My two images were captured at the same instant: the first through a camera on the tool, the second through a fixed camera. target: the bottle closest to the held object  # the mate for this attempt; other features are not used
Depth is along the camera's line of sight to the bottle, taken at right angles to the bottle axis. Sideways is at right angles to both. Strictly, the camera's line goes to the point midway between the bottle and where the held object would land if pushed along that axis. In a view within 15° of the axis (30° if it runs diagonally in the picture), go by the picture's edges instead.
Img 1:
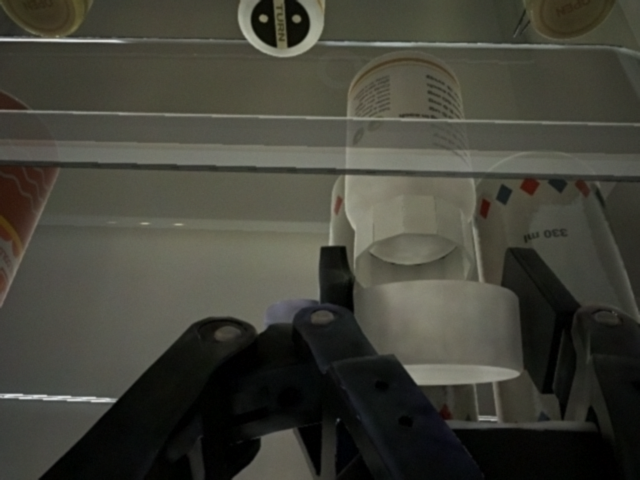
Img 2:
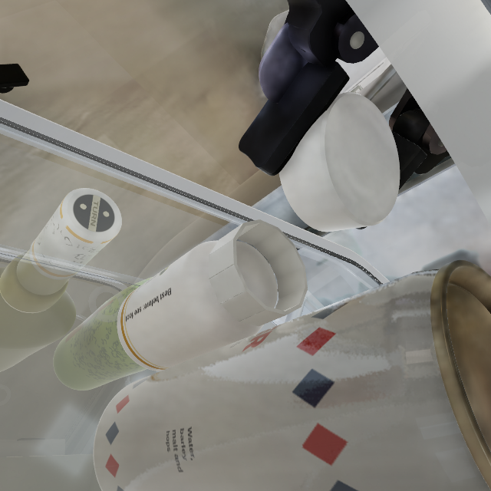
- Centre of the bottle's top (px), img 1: (413, 270)
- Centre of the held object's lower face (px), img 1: (427, 302)
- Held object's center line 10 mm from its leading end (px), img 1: (429, 341)
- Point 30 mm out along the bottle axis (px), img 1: (417, 356)
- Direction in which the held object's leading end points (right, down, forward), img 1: [0.01, -0.95, 0.32]
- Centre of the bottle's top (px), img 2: (272, 265)
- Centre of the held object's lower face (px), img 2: (320, 170)
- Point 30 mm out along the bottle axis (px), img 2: (335, 231)
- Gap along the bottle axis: 28 mm
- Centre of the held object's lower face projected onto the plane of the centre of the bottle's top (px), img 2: (267, 206)
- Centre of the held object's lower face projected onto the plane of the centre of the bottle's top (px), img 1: (422, 217)
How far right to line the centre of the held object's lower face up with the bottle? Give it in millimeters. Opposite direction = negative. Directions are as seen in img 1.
-4
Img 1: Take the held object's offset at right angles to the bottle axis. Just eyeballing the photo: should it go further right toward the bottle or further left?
It should go further left.
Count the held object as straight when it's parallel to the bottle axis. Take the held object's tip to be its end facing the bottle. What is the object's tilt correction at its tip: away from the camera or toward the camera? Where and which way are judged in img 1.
The tip needs 19.1° away from the camera.
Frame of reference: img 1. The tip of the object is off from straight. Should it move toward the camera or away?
away
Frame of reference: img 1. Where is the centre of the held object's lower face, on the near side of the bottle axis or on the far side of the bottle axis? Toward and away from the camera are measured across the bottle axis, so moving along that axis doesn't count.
Near side
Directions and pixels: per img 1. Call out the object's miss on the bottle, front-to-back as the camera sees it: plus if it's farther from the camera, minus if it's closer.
-26 mm
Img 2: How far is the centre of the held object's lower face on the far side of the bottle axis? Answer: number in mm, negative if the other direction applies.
17
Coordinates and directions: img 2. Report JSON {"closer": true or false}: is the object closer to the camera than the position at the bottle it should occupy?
{"closer": false}
